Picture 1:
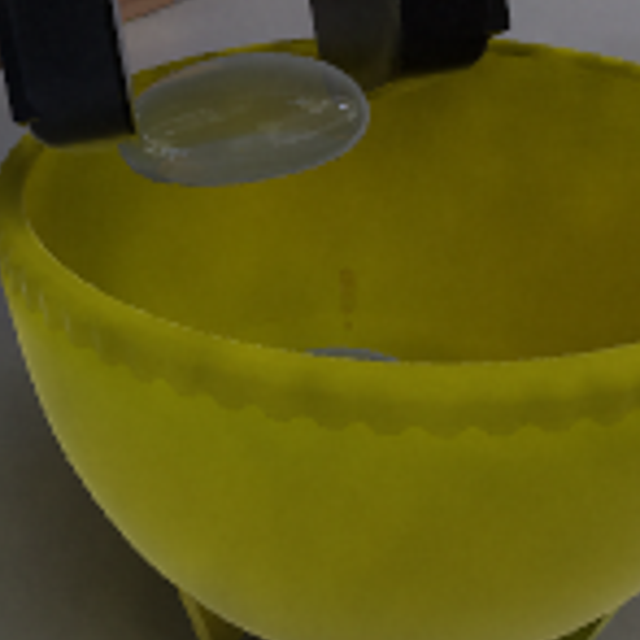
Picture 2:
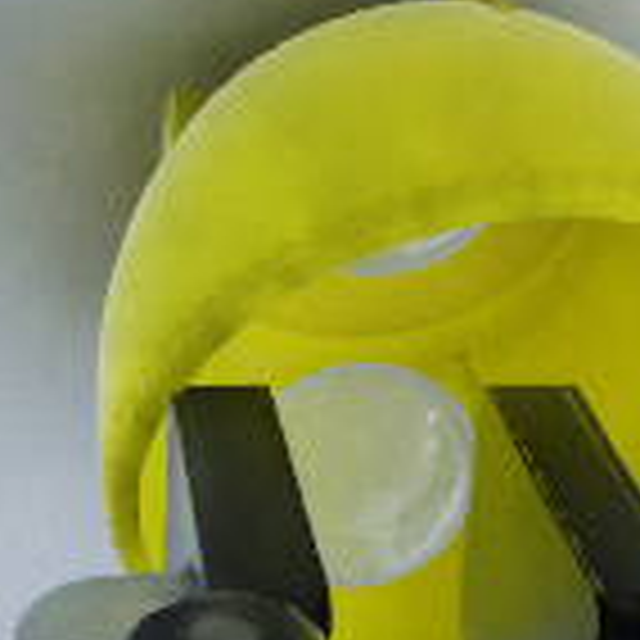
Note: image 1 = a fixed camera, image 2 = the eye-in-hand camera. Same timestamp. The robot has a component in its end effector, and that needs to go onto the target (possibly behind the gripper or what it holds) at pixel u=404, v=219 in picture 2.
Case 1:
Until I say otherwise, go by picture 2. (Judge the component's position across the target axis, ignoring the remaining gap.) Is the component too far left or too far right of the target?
left
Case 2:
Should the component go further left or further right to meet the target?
right
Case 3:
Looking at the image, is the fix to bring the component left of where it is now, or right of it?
The fix is to bring it right.
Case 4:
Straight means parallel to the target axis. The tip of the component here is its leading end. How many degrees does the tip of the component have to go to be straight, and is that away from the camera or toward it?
12°, toward the camera
